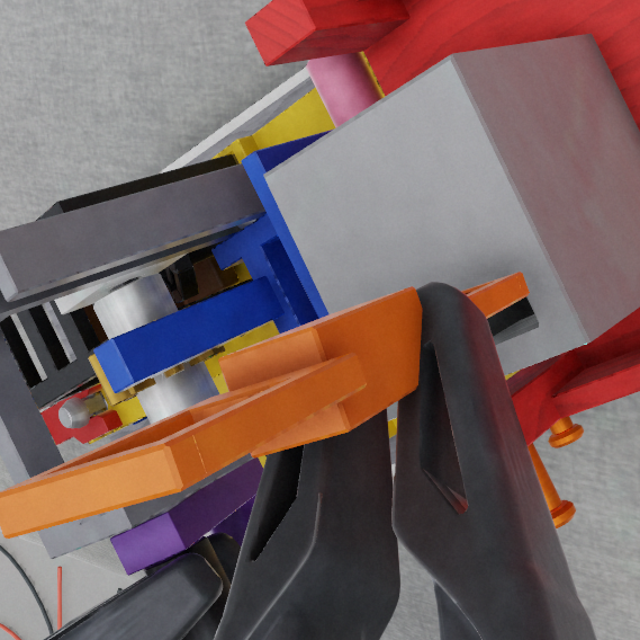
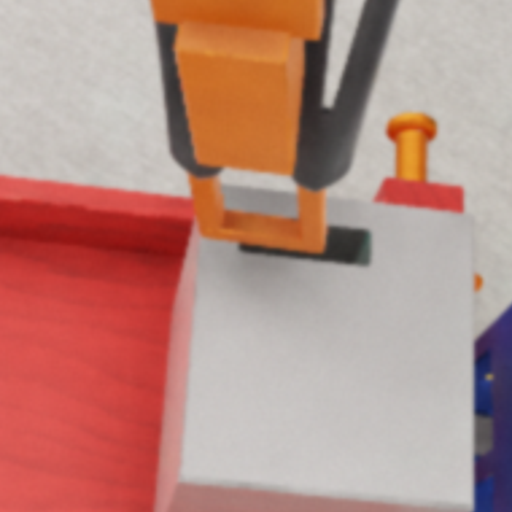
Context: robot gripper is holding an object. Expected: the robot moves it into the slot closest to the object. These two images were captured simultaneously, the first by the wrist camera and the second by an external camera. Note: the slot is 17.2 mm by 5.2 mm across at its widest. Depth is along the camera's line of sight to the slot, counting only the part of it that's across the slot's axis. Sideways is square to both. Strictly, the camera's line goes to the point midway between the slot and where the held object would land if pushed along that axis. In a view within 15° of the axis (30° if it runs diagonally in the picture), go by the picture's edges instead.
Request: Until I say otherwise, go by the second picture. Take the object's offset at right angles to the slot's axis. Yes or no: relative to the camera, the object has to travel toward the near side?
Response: No
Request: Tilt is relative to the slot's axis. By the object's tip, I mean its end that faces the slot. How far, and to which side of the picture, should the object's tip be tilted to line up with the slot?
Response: 11° to the left
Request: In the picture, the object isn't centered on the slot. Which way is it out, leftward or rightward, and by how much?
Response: Leftward, 5 mm
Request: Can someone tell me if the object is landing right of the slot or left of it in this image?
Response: It's landing left of it.
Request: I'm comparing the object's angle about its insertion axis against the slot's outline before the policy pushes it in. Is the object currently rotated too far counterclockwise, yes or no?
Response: No.
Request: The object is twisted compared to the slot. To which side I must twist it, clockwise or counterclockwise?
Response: Counterclockwise
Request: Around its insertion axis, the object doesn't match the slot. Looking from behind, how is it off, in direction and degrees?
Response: Clockwise by 6°
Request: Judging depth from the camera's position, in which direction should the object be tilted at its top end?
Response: Away from the camera's position
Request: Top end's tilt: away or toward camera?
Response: toward
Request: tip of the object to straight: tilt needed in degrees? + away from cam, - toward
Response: -4°
